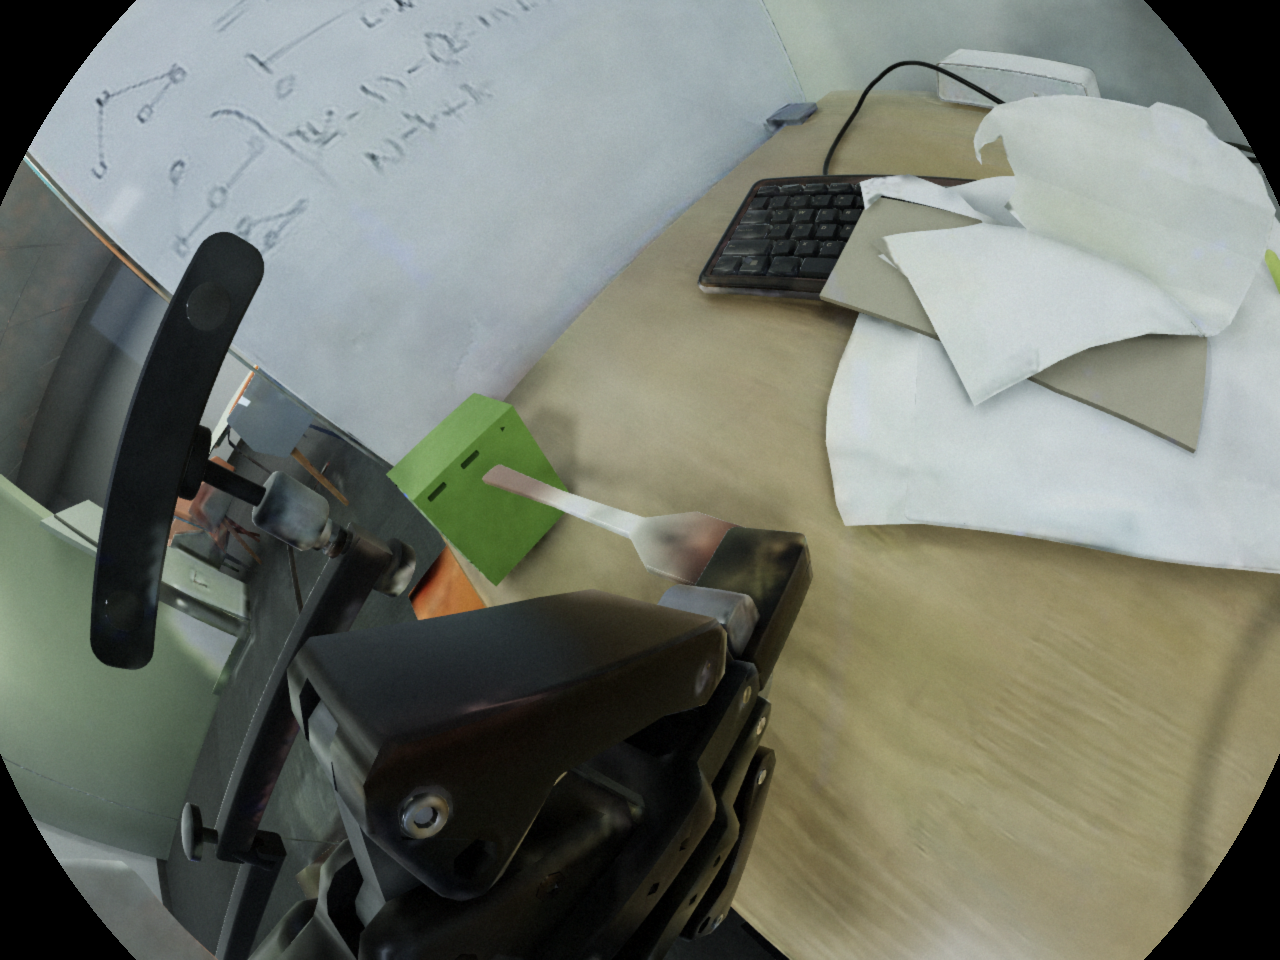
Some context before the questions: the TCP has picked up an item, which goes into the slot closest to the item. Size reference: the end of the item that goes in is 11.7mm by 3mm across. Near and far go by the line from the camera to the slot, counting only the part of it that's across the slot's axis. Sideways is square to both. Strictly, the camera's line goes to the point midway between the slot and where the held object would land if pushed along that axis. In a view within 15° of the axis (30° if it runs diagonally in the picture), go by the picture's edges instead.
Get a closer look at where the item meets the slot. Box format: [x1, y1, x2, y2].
[420, 400, 530, 510]
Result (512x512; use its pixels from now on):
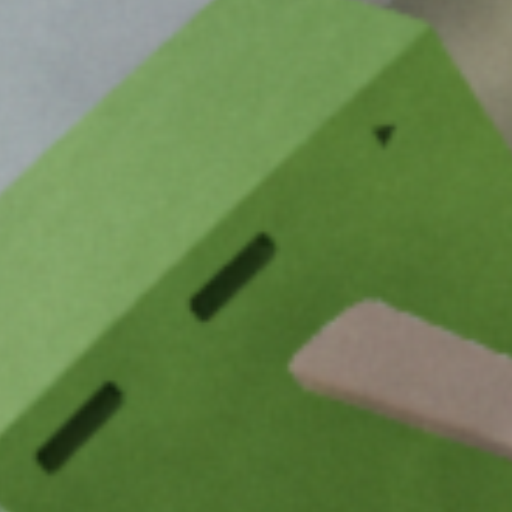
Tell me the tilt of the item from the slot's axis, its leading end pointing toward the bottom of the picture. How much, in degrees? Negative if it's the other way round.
+4.1
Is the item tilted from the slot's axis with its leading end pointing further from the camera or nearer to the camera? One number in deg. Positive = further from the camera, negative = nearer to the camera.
+6.1
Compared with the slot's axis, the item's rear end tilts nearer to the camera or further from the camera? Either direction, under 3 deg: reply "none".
Nearer
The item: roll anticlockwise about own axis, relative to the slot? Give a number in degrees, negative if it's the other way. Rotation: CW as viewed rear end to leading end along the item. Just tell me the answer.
-5.5
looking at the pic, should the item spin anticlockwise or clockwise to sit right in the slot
anticlockwise
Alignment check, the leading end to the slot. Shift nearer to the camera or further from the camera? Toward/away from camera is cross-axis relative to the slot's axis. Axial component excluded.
Further
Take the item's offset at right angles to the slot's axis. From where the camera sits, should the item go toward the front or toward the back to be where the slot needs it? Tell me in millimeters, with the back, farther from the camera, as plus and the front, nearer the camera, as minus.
+3.3 mm
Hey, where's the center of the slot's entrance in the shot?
(233,277)
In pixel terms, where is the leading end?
(328,339)
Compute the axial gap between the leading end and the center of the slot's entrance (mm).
28.7
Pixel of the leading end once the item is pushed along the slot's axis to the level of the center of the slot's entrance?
(208,269)
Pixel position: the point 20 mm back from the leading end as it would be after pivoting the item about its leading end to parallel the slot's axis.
(427,396)
